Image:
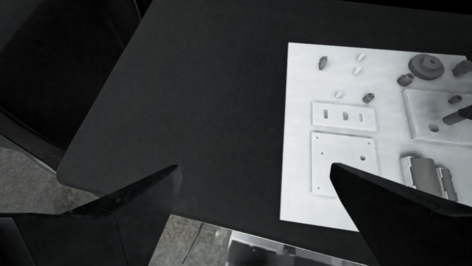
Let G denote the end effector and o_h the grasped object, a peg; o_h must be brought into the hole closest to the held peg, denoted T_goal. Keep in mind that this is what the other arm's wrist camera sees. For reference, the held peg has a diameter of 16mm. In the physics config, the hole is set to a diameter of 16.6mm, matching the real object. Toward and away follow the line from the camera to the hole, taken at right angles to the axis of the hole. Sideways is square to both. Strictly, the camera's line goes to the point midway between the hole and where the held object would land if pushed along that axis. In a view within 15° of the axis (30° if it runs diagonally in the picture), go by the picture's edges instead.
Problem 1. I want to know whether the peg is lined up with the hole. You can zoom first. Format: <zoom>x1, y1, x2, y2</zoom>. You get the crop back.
<zoom>372, 70, 472, 170</zoom>
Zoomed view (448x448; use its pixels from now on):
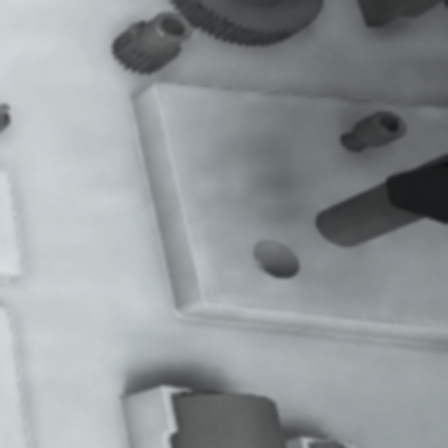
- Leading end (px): (337, 228)
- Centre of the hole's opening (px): (276, 258)
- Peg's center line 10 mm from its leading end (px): (365, 216)
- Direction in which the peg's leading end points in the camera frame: [0.02, 0.39, 0.92]
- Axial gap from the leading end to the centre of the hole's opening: 23.9 mm
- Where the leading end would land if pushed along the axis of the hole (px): (276, 253)
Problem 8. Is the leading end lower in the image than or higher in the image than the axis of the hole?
Higher
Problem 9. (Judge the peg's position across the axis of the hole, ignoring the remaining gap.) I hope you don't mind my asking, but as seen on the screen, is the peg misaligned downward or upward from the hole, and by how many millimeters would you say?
Upward, 1.6 mm
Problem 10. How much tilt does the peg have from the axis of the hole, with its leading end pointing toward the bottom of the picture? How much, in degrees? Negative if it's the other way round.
1
